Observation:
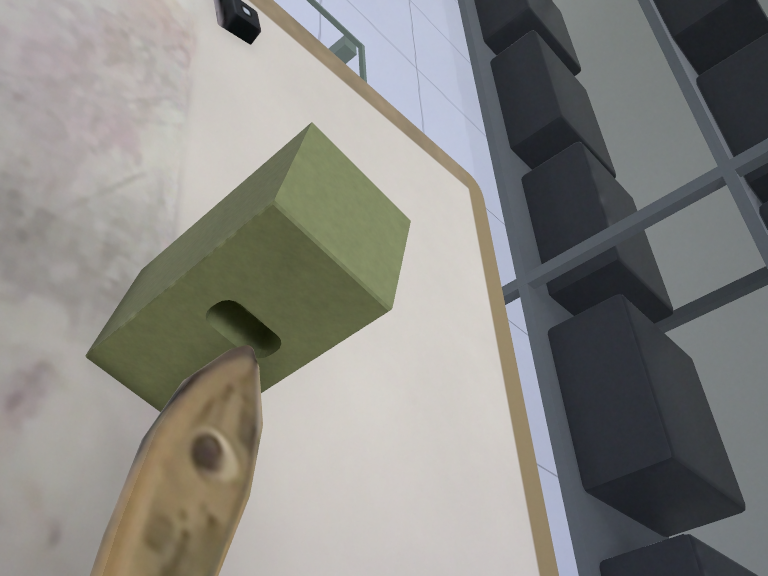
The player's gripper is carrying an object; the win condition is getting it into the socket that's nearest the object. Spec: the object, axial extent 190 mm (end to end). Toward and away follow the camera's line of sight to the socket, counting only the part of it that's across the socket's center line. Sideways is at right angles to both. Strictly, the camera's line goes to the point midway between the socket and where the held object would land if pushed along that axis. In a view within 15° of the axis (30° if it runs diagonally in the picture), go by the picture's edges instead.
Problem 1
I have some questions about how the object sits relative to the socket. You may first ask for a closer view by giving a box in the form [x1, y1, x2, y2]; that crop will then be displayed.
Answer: [110, 200, 460, 550]
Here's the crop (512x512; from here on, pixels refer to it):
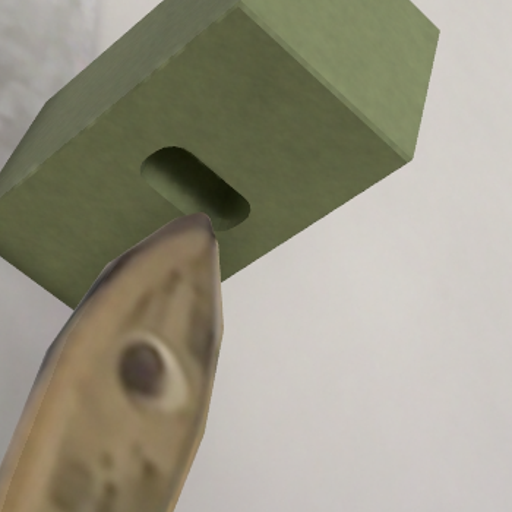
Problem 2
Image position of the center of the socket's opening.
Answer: [195, 190]
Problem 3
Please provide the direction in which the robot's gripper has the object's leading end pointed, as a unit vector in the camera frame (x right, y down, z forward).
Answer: [0.10, -0.58, 0.81]
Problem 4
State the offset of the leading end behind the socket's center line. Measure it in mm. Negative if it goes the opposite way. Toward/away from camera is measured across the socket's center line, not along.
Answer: -5.2
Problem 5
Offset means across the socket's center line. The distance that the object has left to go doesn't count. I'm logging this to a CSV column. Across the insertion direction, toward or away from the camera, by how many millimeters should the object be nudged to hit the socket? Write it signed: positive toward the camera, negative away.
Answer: -5.2
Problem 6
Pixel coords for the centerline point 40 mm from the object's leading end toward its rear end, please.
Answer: [117, 429]
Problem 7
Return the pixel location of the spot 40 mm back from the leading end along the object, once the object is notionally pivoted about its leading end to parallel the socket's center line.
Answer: [106, 436]
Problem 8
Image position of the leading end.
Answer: [197, 220]
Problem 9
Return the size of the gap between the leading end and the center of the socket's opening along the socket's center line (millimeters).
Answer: 11.0 mm
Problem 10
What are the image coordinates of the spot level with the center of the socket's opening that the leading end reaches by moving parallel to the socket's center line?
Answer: [216, 173]
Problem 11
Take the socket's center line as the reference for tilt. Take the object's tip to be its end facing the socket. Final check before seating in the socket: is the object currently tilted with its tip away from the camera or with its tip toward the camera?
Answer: It is tilted with its tip 3° away from the camera.
